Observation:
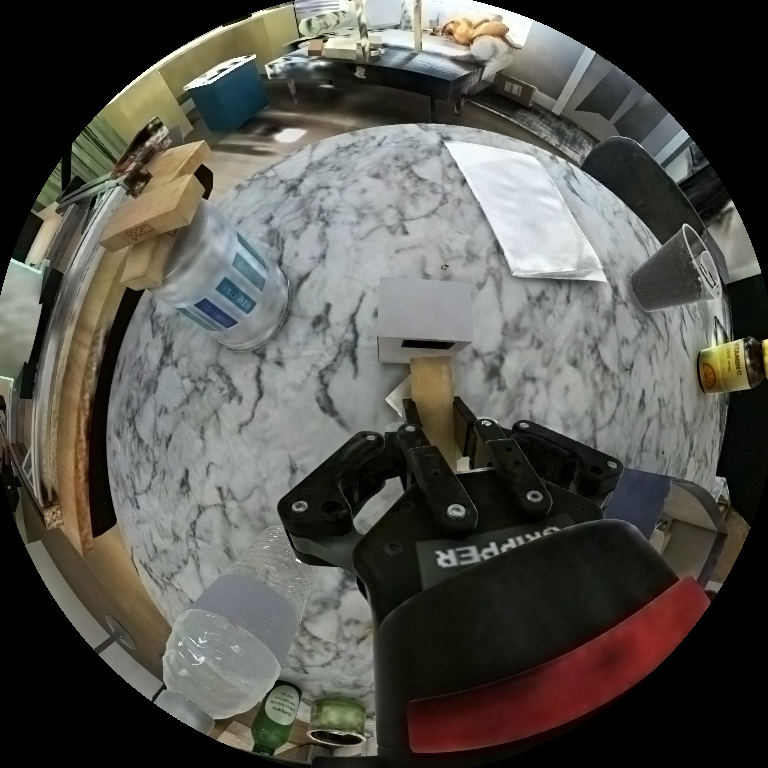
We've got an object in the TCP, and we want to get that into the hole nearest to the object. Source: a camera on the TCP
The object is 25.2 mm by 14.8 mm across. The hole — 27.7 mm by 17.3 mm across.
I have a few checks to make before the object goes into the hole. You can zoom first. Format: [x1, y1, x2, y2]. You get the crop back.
[350, 320, 530, 500]
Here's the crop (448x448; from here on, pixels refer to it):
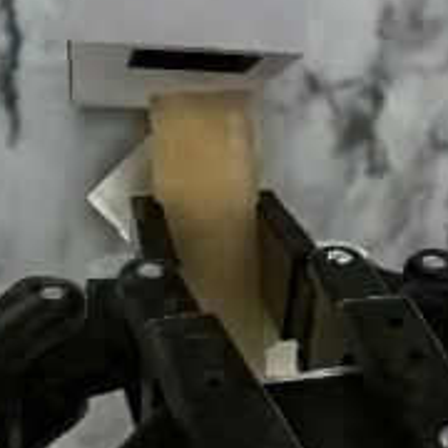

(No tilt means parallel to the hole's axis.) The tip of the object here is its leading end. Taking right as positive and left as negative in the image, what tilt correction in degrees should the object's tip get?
5°

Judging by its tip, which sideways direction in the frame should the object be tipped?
Right

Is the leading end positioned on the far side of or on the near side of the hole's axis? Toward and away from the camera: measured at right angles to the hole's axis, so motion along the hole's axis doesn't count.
Far side

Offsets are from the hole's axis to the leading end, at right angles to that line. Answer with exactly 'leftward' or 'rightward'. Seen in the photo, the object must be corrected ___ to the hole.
leftward

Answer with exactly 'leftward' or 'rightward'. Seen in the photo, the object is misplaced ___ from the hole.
rightward

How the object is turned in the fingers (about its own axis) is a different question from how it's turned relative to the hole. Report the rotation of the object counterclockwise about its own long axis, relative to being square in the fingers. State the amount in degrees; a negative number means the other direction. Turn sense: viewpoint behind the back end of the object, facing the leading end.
10

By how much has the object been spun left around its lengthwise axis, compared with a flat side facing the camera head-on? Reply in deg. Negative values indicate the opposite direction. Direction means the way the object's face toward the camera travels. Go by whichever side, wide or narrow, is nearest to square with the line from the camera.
-2

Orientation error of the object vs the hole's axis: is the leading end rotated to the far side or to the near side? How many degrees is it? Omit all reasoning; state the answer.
0°

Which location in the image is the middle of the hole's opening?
(192, 61)

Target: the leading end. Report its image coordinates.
(199, 97)

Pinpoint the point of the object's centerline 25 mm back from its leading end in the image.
(205, 196)

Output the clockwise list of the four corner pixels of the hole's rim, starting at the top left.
(139, 50), (256, 56), (239, 72), (132, 67)

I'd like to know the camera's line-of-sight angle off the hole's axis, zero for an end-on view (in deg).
76

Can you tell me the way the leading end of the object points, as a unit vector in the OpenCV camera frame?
[-0.04, -0.99, 0.11]

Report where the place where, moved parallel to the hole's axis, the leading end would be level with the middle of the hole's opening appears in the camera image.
(199, 69)
